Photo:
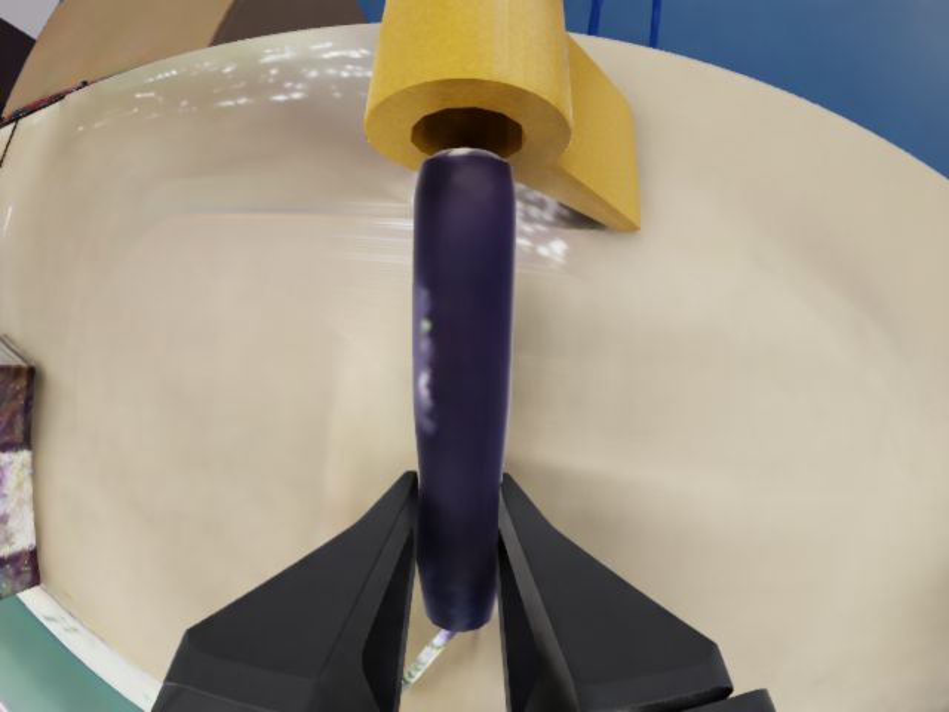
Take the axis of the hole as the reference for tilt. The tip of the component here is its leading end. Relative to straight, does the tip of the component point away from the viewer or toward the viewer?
toward
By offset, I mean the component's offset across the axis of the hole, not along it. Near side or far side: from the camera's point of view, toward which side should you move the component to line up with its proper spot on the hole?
Near side
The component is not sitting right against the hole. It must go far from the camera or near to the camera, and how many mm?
Near to the camera, by 4 mm.
